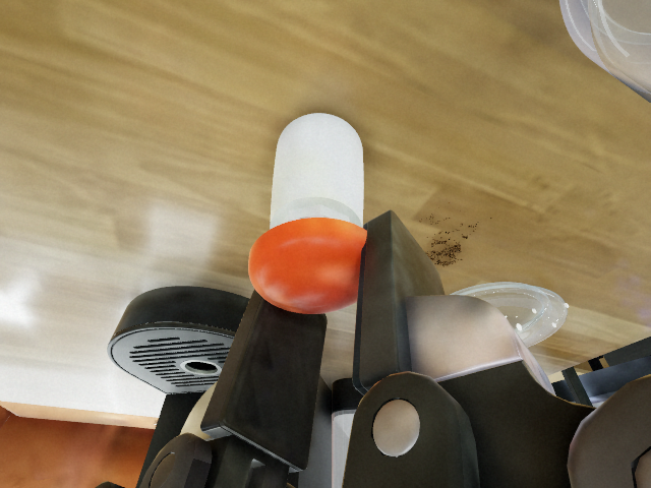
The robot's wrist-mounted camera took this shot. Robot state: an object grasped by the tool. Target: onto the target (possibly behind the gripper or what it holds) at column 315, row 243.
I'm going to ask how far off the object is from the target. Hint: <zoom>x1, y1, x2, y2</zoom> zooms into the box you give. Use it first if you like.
<zoom>250, 70, 540, 360</zoom>
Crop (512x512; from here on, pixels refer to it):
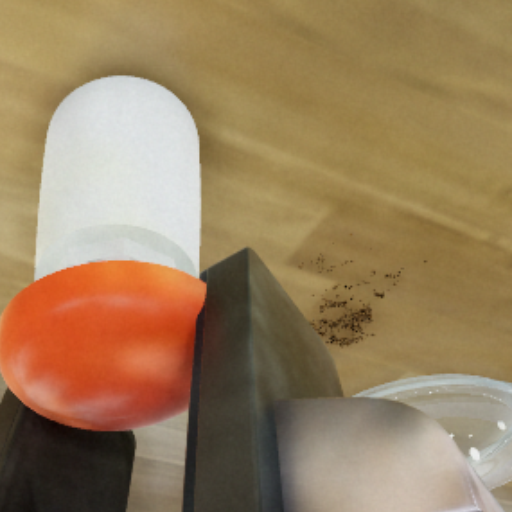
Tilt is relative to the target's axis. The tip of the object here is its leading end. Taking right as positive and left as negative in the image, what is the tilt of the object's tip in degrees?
-5°
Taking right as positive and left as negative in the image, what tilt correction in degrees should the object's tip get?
5°
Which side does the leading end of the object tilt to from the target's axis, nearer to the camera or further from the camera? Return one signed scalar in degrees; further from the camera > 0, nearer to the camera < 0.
-4
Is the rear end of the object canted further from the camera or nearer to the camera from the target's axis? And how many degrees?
4° further
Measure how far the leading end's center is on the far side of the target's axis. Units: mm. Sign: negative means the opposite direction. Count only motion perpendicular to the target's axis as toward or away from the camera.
-14.6
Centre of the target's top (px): [115, 305]
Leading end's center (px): [114, 335]
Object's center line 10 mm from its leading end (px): [118, 404]
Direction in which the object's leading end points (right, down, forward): [-0.07, -0.79, 0.61]
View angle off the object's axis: 55°
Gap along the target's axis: 18.3 mm
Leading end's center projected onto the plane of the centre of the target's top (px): [118, 240]
